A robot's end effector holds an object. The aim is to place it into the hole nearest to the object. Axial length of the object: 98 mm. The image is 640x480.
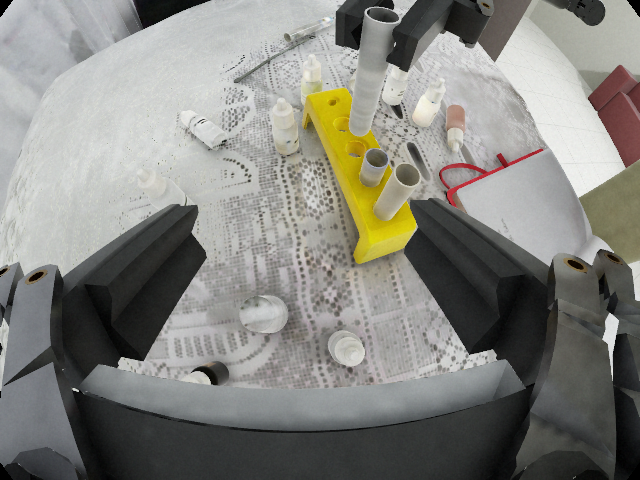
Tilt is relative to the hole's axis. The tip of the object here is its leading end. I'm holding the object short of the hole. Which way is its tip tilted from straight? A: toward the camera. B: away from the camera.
B

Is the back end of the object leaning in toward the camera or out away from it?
toward

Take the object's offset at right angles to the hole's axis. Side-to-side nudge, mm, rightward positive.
1.4 mm

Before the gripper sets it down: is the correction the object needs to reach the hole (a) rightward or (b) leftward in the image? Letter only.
a

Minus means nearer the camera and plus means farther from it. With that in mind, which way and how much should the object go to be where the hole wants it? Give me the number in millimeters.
-3.0 mm
